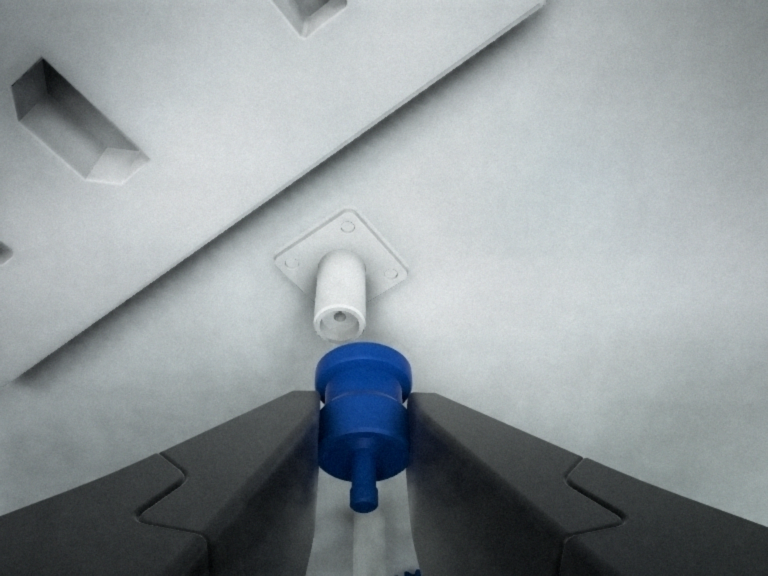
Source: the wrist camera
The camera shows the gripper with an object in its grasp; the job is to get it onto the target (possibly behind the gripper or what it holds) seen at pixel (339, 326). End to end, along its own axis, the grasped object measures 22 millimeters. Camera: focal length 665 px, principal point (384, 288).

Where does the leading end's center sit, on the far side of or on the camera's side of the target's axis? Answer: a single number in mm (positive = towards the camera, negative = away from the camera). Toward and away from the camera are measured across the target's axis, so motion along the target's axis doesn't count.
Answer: -2.4
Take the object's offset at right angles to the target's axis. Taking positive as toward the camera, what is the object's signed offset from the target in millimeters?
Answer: -2.4 mm
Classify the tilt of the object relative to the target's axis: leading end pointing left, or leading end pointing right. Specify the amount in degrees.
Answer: 0°
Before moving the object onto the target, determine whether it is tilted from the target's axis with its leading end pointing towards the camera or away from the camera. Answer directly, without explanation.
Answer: Towards
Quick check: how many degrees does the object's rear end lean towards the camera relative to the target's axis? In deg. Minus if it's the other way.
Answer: -6
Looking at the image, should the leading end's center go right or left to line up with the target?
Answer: Left
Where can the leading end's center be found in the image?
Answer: (363, 371)
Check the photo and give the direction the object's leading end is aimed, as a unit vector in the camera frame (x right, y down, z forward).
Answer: [-0.02, -0.69, 0.72]
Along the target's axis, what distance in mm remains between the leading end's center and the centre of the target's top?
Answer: 7.7 mm
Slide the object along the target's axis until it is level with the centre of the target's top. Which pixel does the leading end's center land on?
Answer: (363, 337)
